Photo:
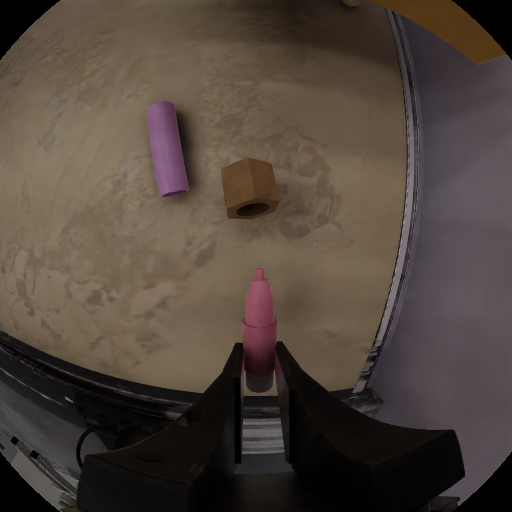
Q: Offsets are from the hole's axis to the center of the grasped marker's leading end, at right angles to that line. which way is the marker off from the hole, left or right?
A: left
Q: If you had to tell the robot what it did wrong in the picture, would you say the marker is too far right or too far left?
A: I'd say it's too far left.
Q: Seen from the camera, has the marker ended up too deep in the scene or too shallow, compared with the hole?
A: Too deep
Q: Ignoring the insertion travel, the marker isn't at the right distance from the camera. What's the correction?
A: Bring it closer to the camera.
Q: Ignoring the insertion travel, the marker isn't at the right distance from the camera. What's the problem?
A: It's too far from the camera.
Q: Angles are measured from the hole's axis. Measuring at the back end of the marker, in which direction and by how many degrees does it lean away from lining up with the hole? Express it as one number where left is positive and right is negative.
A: +10°
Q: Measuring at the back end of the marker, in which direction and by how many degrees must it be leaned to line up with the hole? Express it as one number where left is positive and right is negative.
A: -10°
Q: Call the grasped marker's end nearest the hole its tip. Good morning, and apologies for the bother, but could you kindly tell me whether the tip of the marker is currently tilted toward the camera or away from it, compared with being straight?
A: Toward
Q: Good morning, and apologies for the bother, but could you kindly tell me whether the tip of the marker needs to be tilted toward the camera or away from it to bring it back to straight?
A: Away
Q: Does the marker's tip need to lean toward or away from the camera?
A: It needs to lean away from the camera.
